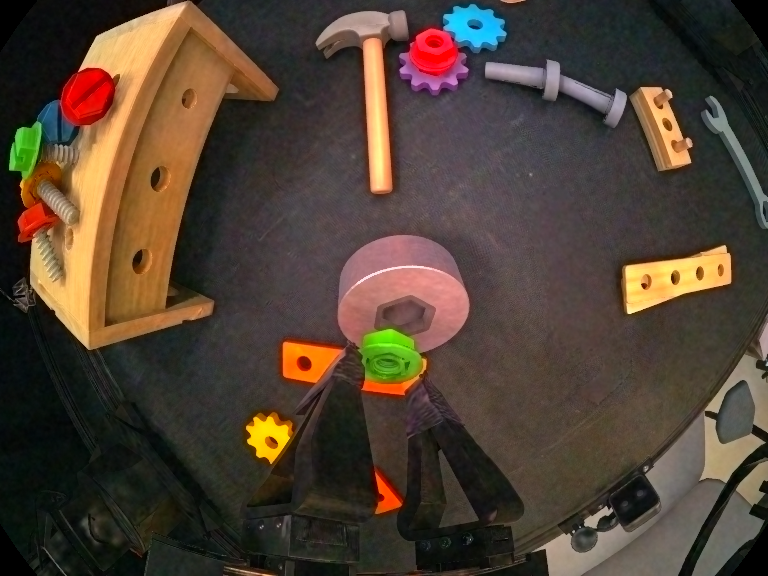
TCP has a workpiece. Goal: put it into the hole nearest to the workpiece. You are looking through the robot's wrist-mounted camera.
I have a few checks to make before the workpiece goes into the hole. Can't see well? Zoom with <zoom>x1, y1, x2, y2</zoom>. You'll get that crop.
<zoom>300, 200, 470, 370</zoom>
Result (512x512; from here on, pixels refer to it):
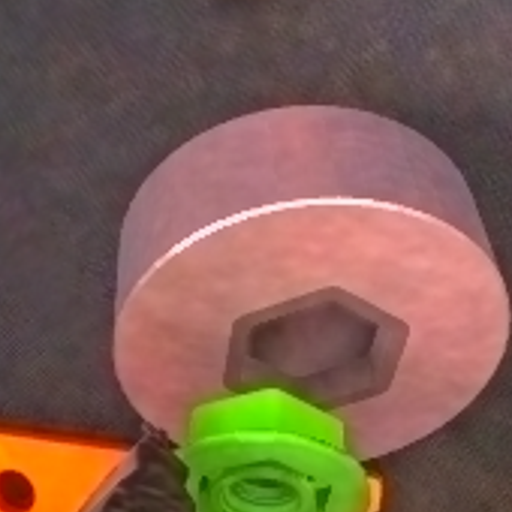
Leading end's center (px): [263, 439]
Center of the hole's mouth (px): [315, 357]
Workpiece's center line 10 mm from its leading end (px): [261, 489]
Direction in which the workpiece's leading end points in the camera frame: [0.04, -0.68, 0.74]
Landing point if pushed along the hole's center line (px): [256, 362]
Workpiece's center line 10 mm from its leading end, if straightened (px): [267, 489]
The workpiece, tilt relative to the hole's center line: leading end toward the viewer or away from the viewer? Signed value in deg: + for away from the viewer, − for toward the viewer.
1
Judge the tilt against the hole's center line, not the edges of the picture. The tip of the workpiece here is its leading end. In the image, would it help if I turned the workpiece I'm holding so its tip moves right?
No
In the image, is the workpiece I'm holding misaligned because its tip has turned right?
Yes
